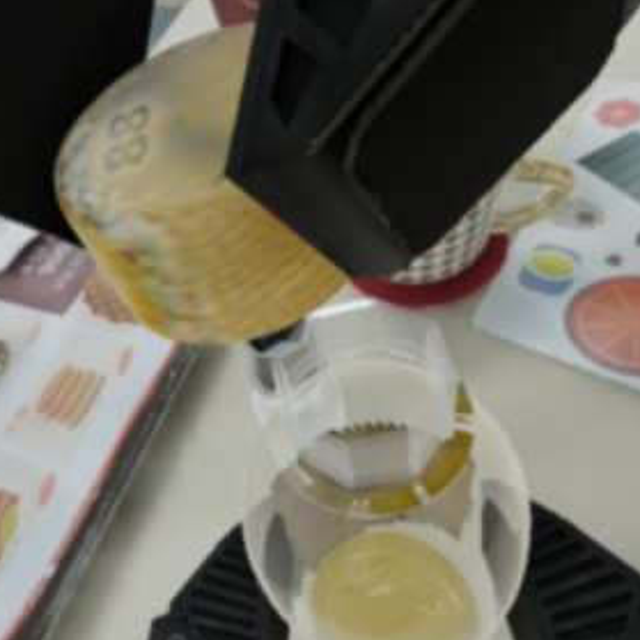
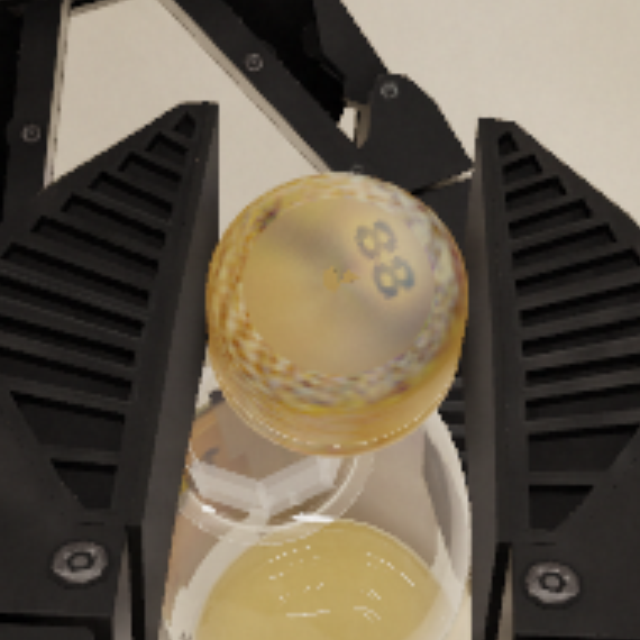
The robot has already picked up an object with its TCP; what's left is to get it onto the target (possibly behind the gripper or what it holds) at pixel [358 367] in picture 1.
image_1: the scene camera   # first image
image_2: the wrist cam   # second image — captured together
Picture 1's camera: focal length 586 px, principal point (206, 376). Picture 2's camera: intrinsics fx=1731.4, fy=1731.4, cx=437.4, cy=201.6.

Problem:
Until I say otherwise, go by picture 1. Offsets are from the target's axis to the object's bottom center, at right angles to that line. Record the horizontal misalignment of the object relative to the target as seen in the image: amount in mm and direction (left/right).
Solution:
10.6 mm left
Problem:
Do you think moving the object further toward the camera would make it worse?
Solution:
No
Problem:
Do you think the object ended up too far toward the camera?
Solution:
No
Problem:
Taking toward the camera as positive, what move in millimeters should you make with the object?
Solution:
5.7 mm
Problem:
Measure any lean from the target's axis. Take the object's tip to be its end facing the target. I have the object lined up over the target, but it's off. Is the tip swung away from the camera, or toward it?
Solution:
Toward the camera.
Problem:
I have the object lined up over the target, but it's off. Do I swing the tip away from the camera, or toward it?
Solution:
Away from the camera.
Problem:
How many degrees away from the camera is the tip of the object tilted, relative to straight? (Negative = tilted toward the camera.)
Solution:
-2.5°
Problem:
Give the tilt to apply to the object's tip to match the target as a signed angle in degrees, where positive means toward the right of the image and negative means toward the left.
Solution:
-4.3°
